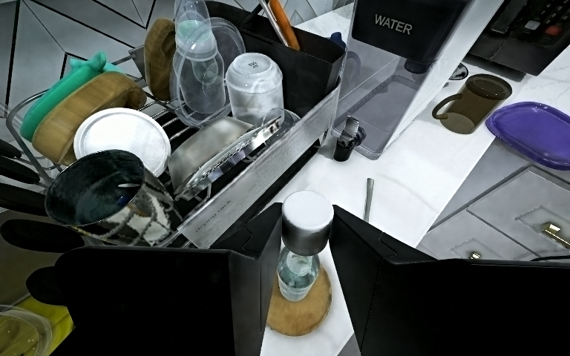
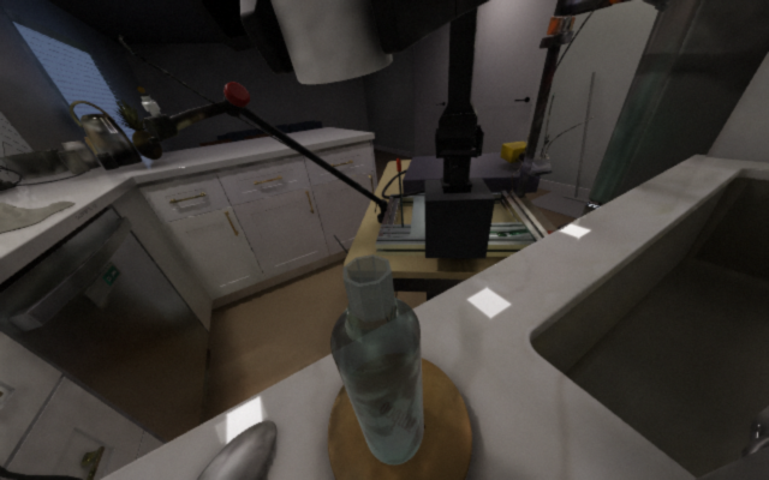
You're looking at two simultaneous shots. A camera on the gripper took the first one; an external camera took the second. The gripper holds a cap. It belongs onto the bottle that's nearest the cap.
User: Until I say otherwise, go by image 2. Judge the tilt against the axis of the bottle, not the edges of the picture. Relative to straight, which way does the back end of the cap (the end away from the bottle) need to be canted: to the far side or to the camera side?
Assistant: Far side
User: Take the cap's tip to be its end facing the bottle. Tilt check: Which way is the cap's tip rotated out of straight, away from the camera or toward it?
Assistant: The tip is rotated 13° away from the camera.
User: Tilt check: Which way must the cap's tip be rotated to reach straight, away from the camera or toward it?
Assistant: The tip must be rotated 13° toward the camera.
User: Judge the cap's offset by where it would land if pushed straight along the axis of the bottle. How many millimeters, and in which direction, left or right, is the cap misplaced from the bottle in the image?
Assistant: 3.1 mm, right
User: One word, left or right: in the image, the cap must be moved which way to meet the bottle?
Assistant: left
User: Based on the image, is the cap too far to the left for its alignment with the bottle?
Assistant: No
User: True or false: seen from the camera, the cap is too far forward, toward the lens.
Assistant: False
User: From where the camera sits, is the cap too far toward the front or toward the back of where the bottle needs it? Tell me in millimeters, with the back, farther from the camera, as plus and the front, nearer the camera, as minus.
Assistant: +3.7 mm
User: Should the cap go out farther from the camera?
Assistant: No
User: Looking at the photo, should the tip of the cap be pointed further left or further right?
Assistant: It should be pointed further left.
